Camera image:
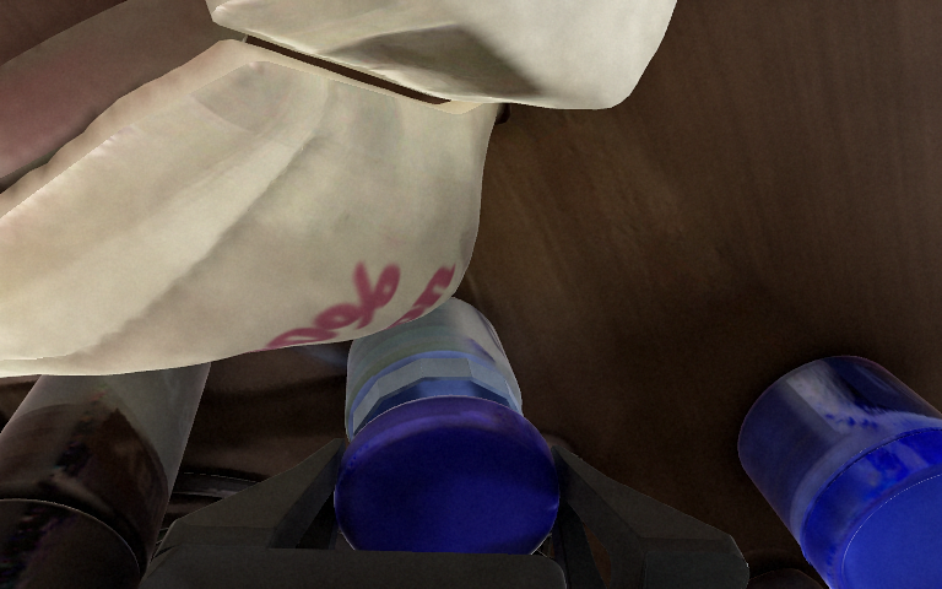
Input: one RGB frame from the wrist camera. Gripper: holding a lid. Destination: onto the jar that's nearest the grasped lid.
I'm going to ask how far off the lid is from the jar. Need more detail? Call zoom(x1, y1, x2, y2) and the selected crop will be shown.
zoom(280, 219, 650, 589)
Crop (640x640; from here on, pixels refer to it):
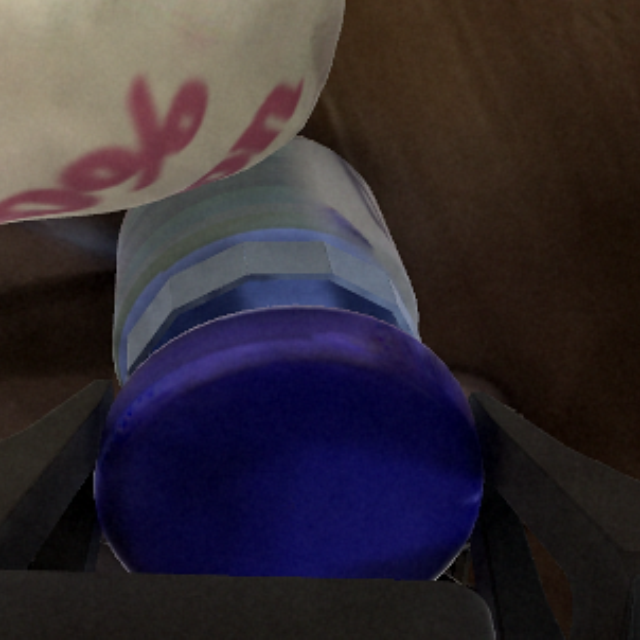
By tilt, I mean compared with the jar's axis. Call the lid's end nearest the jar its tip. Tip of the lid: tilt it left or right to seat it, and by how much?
Left by 6°
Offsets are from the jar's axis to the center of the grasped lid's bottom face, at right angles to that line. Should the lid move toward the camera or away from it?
away
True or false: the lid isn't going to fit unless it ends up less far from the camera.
False
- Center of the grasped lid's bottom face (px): (292, 446)
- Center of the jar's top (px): (278, 398)
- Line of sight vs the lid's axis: 41°
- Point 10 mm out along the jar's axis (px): (285, 437)
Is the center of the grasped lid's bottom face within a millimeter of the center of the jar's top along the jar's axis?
No
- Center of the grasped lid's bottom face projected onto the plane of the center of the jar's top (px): (280, 381)
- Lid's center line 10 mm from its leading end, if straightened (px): (300, 491)
